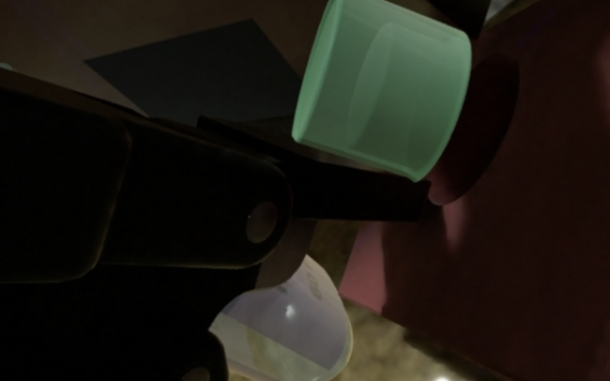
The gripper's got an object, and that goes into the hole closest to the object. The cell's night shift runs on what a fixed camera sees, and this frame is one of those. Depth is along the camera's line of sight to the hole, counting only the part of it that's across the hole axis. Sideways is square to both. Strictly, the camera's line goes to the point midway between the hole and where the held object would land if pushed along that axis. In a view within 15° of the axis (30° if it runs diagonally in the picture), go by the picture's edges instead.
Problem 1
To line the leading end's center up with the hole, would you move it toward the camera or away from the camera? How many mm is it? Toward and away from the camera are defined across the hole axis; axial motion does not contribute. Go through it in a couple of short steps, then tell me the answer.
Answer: Leading end at [435, 110], hole at [466, 130]
Gap along the axis ≈ 6.6 mm
Pushed straight in, it lands at [469, 126]
Its miss has a component of 0.6 px toward the camera
Scale that way ≈ 2.46 px/mm
Offset = 0.6 / 2.46 = 0.2 mm
=> away, 0.2 mm
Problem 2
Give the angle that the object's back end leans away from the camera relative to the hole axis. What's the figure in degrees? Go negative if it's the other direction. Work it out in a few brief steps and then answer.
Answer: Leading end at [435, 110]
20 mm back along its center line: [316, 68]
If it were straight, that would be at [321, 57]
The difference has a component of 1.0 px away from the camera
At about 1.03 px/mm, that's 1.0 / 1.03 = 1.0 mm
Its back end leans asin(1.0 / 20) = 3° that way, so its leading end points toward the camera
=> +3
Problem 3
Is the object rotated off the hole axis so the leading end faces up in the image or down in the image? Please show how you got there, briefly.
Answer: Leading end at [435, 110]
20 mm back along its center line: [316, 68]
If it were straight, that would be at [321, 57]
The difference has a component of 12.8 px down in the image
At about 6.99 px/mm, that's 12.8 / 6.99 = 1.8 mm
Its back end leans asin(1.8 / 20) = 5° that way, so its leading end points up in the image
=> up
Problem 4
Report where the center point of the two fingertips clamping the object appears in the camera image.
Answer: [400, 99]
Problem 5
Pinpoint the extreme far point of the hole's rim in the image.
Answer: [440, 117]
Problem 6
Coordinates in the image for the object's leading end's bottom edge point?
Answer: [408, 182]
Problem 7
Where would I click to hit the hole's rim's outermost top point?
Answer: [505, 51]
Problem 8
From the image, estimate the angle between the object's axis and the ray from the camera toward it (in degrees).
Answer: 72 degrees
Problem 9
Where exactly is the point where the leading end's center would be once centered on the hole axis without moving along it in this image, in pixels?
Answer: [432, 114]
